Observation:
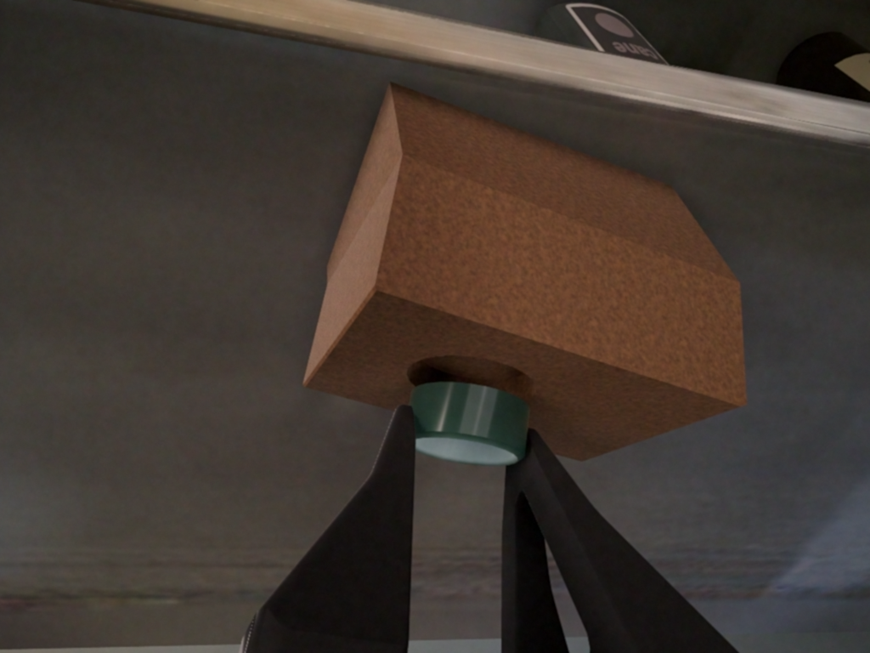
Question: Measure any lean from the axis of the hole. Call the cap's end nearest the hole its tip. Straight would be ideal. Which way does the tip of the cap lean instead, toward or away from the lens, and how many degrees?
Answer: Toward the lens, 3.8°

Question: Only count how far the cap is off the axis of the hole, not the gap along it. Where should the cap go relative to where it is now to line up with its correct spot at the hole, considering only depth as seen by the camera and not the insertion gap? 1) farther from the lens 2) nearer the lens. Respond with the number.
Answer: 2

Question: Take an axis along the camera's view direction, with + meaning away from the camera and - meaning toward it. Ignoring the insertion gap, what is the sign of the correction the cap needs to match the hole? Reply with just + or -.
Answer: -
